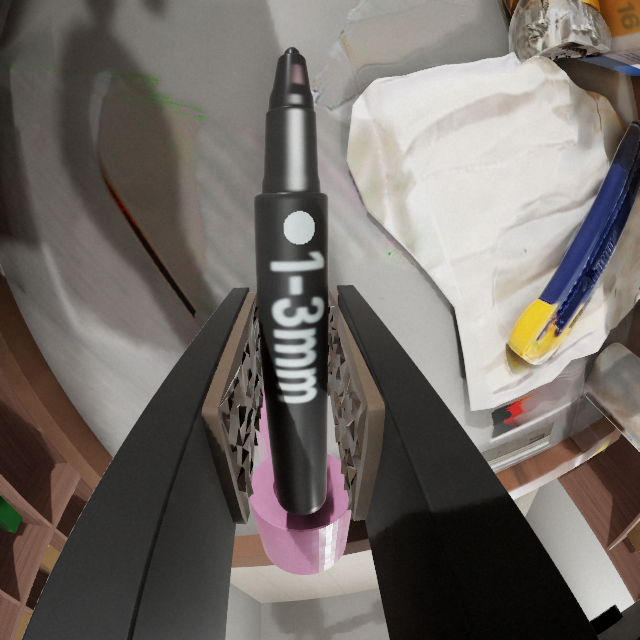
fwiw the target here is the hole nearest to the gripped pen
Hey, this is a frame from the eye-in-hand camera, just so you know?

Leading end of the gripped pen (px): (301, 498)
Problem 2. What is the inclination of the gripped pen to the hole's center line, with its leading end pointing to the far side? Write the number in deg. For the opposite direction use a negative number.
-6
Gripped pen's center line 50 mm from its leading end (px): (294, 360)
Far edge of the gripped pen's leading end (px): (300, 482)
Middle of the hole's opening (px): (301, 485)
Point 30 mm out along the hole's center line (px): (297, 423)
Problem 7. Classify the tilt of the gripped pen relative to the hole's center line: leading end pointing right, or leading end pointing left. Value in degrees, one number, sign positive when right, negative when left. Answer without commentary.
0
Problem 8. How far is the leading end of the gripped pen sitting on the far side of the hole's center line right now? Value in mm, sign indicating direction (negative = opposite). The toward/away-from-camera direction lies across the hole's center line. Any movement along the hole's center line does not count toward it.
-7.5
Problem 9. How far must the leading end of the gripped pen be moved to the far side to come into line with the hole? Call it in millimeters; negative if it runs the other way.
7.5
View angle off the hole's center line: 36°
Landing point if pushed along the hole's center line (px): (301, 503)
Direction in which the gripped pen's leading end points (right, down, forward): [0.00, 0.95, 0.31]
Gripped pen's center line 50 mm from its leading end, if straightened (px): (295, 372)
